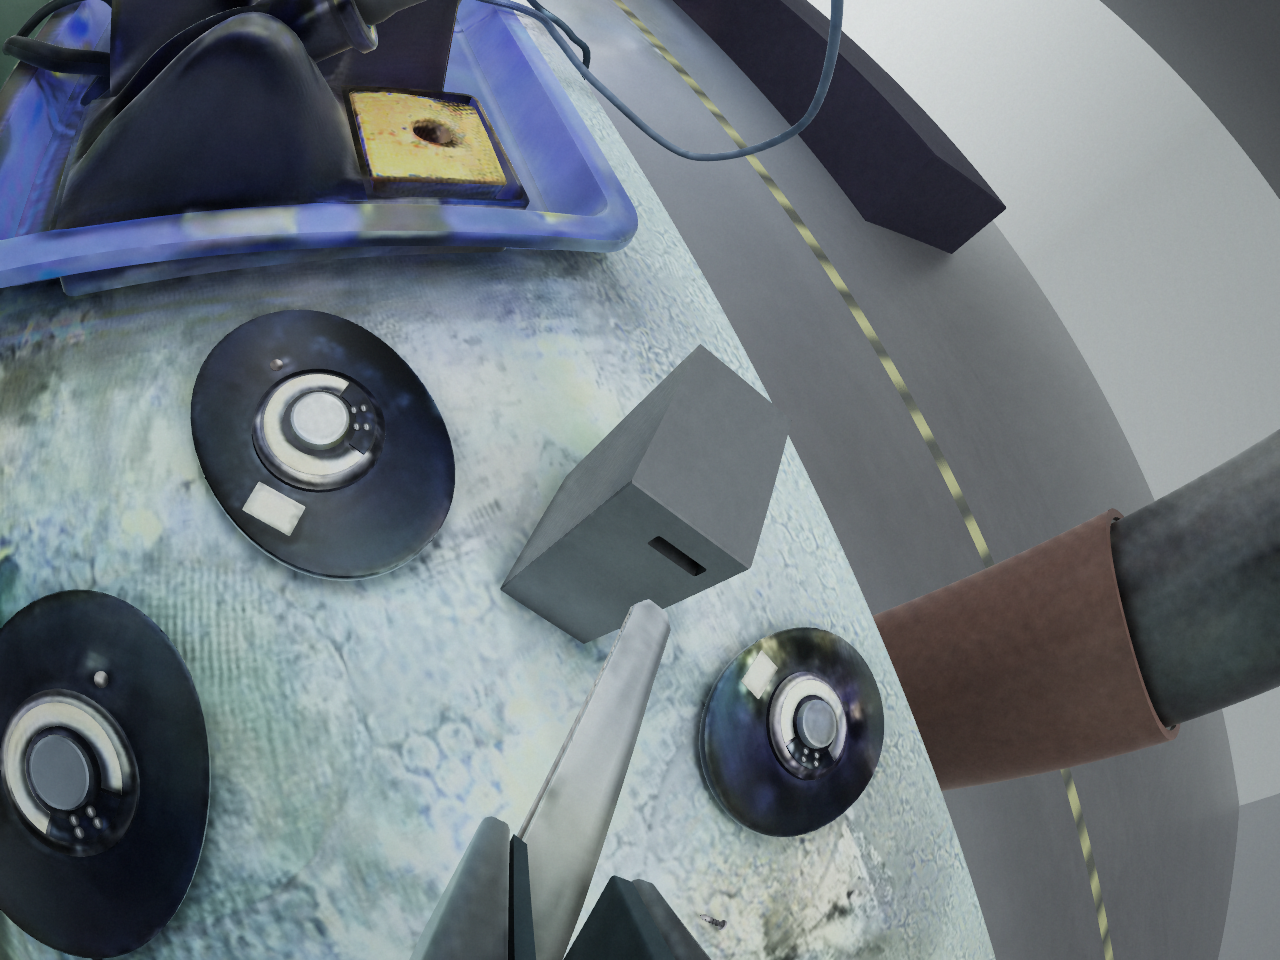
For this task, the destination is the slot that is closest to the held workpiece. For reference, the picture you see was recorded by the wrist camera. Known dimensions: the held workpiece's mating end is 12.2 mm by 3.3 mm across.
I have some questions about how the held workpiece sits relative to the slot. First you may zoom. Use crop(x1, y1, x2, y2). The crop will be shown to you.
crop(400, 350, 830, 780)
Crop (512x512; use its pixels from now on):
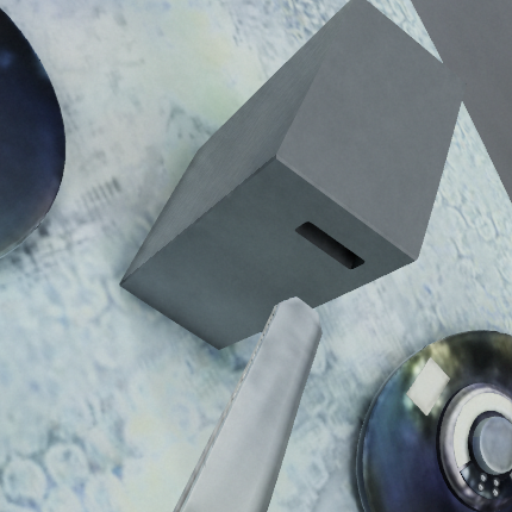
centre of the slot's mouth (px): (330, 246)
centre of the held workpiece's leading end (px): (303, 307)
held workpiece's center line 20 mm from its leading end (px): (267, 399)
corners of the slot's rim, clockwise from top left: (293, 230), (308, 220), (366, 262), (350, 270)
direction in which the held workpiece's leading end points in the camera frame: [0.29, -0.57, 0.77]
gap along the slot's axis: 15 mm
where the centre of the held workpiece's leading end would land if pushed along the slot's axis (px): (330, 241)
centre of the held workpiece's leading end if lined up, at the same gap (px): (303, 312)
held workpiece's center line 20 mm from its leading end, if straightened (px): (261, 409)

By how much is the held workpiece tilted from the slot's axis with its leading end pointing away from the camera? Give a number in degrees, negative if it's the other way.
12

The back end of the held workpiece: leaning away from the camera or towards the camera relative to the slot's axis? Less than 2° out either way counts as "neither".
towards

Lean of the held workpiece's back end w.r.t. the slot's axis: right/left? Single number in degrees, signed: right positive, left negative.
1

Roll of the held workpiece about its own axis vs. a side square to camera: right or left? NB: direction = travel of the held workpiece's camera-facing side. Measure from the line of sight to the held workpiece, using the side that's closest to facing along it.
right

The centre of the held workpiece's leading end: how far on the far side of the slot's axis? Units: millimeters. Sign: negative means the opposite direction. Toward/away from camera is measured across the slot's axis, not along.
-2

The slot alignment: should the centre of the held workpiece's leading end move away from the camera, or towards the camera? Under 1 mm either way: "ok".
away
